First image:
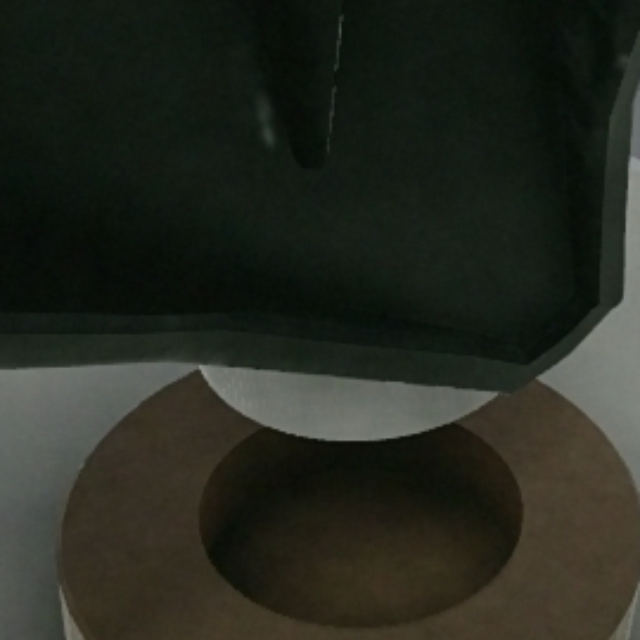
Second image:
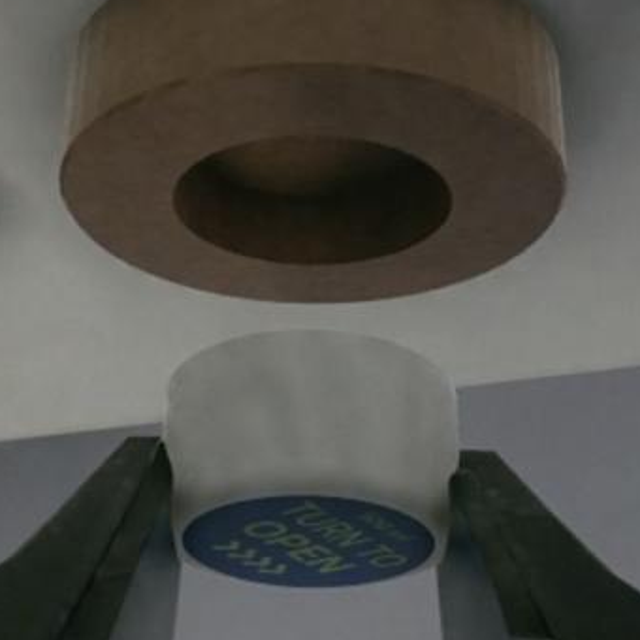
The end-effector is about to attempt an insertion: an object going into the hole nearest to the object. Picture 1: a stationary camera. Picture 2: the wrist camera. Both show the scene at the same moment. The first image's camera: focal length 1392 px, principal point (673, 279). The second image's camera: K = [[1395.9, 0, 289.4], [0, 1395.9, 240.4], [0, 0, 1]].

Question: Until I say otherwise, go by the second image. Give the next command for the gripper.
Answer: Swing the object's rear end 7° further from the camera, pivoting on its leading end. Then push it straight in.

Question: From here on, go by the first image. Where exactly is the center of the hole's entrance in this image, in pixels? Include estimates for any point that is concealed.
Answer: (365, 505)

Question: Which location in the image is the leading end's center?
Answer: (370, 319)

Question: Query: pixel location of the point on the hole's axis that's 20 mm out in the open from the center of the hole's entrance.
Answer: (371, 344)

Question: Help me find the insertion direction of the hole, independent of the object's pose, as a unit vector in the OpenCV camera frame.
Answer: [-0.15, 0.82, 0.56]

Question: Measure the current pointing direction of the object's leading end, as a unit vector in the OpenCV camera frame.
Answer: [-0.07, 0.77, 0.63]

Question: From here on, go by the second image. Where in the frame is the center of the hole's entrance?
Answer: (312, 205)

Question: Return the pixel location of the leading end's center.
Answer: (310, 399)

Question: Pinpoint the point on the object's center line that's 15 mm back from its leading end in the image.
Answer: (308, 536)

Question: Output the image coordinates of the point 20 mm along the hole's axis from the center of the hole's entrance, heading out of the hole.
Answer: (310, 374)

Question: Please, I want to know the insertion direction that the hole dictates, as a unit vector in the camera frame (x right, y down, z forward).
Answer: [0.02, -0.90, 0.44]

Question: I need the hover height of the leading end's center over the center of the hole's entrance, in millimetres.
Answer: 23 mm

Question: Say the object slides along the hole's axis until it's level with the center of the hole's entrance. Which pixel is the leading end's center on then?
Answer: (313, 205)

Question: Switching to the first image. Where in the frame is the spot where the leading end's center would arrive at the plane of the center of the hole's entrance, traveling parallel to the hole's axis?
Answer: (363, 505)
